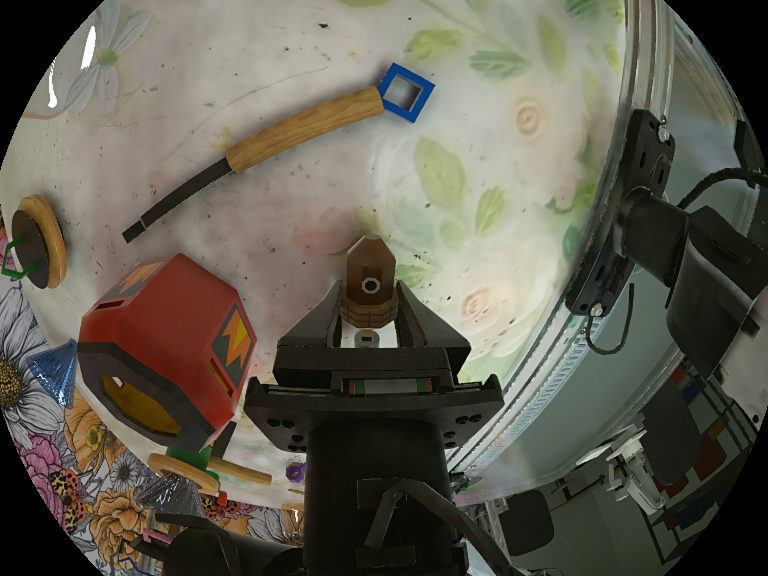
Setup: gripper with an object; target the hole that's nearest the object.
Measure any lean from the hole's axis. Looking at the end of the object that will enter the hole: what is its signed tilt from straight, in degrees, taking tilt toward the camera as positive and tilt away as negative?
2°
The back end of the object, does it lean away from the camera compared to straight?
Yes
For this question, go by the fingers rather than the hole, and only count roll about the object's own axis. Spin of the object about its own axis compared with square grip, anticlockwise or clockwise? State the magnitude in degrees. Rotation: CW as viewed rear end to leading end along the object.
Unclear from this view: probably between 32° clockwise and 5° anticlockwise. I'd look again from closer, or from another side.
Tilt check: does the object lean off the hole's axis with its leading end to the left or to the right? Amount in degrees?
Left, 1°
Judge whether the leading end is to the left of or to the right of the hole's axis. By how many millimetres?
Left, 0.1 mm
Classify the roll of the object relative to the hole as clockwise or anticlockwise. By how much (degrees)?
Unclear from this view: somewhere between 12° clockwise and 25° anticlockwise. A closer look or another angle would help.
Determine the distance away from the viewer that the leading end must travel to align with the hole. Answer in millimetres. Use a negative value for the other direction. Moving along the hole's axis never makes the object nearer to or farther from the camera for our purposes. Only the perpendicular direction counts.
+5.5
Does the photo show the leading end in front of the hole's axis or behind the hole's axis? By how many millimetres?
In front, 5.5 mm
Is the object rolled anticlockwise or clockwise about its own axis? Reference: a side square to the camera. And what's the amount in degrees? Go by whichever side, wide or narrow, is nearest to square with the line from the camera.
Unclear from this view: probably between 22° clockwise and 14° anticlockwise. I'd look again from closer, or from another side.
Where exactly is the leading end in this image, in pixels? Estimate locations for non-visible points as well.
(367, 333)
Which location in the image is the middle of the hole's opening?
(367, 337)
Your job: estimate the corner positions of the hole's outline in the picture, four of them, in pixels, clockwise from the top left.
(361, 334), (372, 334), (372, 341), (361, 341)
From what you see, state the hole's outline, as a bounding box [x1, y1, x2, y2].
[361, 334, 372, 341]
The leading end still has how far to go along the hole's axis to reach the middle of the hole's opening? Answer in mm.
8.8 mm
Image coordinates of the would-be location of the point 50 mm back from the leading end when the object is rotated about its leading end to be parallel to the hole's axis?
(369, 269)
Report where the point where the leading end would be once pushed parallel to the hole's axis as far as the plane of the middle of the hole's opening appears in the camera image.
(366, 342)
